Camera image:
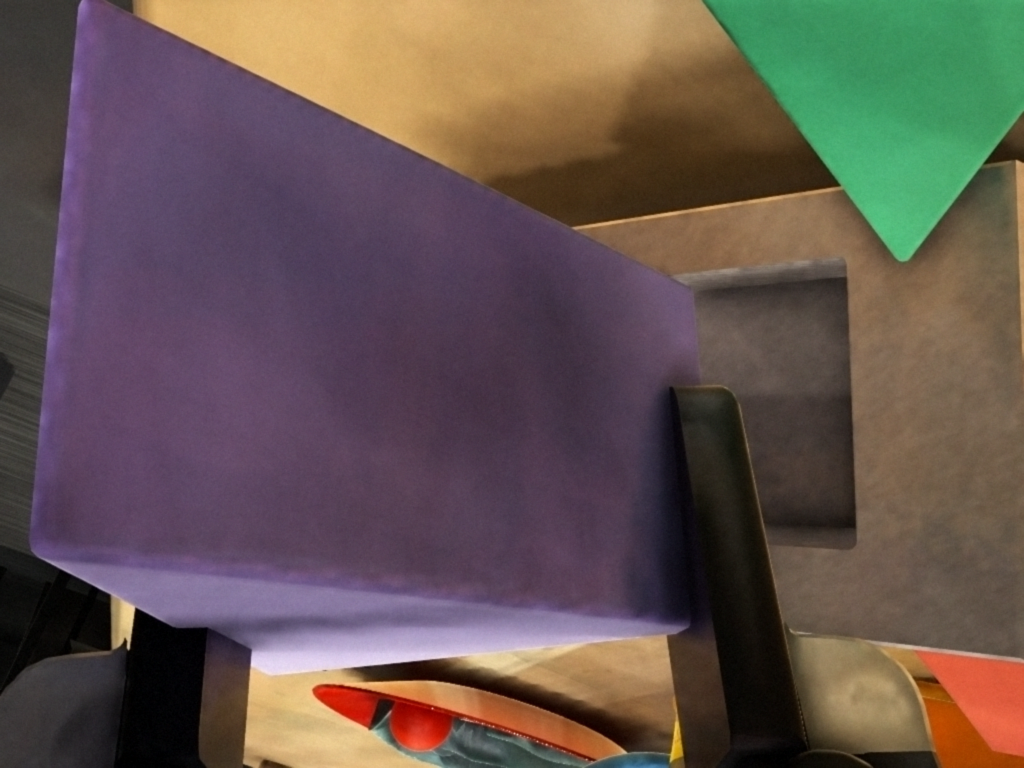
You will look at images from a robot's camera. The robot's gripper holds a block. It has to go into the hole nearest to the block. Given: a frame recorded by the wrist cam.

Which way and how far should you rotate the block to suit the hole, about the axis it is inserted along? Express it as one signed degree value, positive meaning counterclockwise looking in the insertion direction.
-11°
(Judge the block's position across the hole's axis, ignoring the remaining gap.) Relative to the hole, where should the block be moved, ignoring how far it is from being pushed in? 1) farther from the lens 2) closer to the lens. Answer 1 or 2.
1
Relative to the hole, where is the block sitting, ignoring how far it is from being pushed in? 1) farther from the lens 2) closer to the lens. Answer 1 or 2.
2
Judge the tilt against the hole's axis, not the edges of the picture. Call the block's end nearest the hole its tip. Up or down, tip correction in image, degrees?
Up 12°
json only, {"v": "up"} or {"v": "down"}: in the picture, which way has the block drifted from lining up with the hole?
{"v": "down"}
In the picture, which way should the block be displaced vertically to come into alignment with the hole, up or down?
Up
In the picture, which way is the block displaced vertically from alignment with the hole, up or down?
Down
